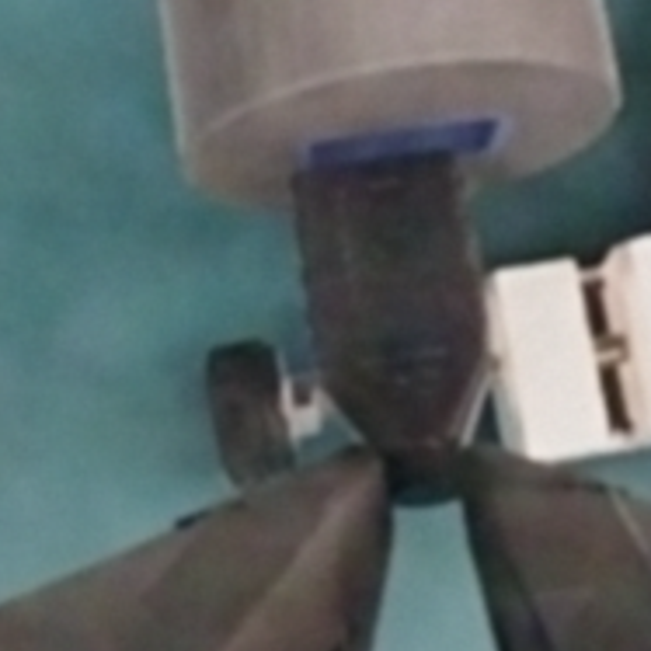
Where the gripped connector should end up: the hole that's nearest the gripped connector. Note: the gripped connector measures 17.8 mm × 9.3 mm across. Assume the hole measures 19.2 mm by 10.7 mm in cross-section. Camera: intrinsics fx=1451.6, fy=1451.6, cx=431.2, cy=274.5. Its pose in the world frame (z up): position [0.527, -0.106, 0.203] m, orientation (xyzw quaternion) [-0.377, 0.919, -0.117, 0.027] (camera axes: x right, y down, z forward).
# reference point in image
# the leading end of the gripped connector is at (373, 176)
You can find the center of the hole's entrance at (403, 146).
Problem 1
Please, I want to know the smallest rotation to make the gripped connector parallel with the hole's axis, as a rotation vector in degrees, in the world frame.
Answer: [-7, -9, 0]

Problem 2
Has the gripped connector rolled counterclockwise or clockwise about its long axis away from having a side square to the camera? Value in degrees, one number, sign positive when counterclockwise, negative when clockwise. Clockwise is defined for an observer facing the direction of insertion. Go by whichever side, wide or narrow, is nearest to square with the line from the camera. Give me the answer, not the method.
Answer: -2

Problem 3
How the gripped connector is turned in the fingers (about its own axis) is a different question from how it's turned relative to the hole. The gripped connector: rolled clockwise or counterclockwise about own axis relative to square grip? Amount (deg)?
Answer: 4° clockwise

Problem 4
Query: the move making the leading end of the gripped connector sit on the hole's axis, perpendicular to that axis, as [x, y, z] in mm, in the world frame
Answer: [-2.0, -2.7, 4.1]

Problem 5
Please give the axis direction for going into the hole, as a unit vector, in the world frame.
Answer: [0.81, -0.59, 0.00]

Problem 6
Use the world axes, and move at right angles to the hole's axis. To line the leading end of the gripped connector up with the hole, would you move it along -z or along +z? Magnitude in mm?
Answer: 4.1 mm +z

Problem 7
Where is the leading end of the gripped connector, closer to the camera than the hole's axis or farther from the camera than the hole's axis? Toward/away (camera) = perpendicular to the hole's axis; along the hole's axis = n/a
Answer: Farther

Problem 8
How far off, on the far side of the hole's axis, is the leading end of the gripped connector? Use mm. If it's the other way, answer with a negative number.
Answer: 3.9

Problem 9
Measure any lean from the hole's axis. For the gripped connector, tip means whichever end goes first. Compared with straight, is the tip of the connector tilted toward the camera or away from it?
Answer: The tip is tilted 11° away from the camera.

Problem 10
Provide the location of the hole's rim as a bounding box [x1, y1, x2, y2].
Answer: [308, 115, 501, 175]

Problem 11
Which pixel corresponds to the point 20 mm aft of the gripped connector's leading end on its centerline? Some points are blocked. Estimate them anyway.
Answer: (402, 354)

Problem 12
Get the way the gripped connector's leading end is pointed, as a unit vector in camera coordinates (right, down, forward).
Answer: [-0.16, -0.90, 0.41]

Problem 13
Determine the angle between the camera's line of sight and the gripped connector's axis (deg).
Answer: 62

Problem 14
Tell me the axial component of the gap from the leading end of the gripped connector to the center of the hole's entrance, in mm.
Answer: 1.4

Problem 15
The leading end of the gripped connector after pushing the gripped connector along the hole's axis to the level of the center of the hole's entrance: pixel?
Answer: (370, 163)

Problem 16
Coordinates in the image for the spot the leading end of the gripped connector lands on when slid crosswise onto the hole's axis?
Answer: (406, 159)

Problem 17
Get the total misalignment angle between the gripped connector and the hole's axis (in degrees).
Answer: 11
